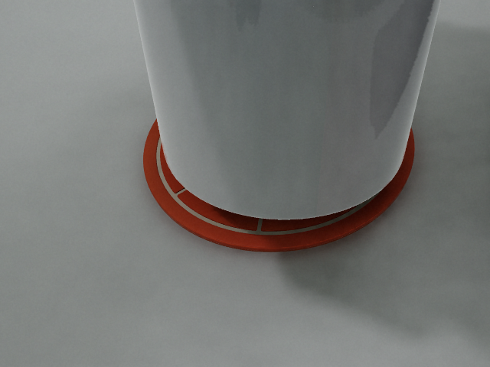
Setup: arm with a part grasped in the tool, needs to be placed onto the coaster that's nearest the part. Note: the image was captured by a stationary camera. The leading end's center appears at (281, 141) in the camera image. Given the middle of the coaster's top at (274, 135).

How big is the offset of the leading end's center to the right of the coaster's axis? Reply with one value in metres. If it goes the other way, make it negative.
0.0024

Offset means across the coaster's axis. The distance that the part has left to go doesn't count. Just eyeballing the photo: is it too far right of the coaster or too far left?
It's too far right.

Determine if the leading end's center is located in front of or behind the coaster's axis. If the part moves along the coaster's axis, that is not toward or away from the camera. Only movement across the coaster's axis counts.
in front

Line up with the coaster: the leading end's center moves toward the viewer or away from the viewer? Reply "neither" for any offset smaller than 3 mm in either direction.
away

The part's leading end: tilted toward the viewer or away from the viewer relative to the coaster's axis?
toward

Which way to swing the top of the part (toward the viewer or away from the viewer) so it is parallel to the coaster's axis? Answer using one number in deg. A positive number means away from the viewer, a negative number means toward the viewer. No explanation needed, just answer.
-8

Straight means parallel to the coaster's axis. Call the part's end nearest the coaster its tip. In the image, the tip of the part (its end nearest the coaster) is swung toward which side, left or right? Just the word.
left

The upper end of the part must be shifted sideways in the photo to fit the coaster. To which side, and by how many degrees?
Left, 4°
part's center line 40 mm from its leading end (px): (283, 25)
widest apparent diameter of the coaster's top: 272 px
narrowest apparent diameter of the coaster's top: 187 px
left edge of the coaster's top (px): (143, 146)
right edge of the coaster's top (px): (411, 124)
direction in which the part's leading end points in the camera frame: [0.04, 0.76, 0.64]
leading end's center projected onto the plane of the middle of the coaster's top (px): (283, 162)
